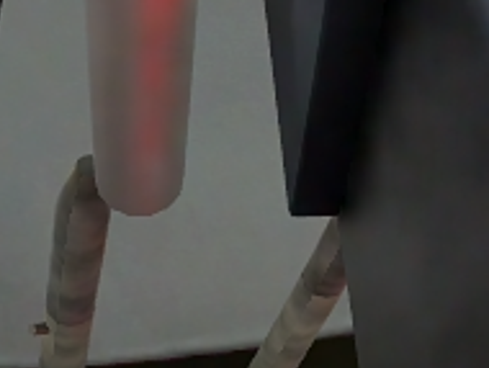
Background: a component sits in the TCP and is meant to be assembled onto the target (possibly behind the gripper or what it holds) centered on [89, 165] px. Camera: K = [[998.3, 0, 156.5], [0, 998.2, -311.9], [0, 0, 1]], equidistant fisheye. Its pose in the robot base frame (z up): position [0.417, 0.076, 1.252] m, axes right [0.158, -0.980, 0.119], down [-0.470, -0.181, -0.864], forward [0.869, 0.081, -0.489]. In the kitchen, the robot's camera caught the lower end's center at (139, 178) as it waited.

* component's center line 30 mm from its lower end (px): (140, 58)
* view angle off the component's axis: 28 degrees
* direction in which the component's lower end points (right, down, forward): [-0.02, 0.83, 0.56]
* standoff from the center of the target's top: 11.6 mm
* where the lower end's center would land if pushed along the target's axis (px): (131, 219)
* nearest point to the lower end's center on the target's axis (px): (94, 122)
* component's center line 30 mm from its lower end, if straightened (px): (167, 43)
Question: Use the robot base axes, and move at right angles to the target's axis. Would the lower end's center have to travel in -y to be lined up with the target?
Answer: no
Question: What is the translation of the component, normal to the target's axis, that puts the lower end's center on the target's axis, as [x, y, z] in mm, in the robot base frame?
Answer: [7.9, 7.9, 0.0]
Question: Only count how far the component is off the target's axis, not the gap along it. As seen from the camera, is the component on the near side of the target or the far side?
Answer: near
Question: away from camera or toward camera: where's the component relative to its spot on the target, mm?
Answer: toward camera, 8.3 mm
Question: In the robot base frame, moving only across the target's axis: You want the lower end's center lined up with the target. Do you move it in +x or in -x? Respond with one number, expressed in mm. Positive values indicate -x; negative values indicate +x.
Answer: -7.9
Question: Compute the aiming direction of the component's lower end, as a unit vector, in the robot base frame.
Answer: [0.09, -0.09, -0.99]
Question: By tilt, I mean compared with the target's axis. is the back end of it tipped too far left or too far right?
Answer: left
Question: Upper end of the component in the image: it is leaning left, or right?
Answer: left
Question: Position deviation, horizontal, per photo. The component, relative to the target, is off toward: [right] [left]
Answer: Right
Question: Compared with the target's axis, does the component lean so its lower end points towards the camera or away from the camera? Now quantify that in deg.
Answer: away, 5 degrees
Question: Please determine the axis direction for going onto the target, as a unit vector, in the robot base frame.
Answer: [0.00, 0.00, -1.00]
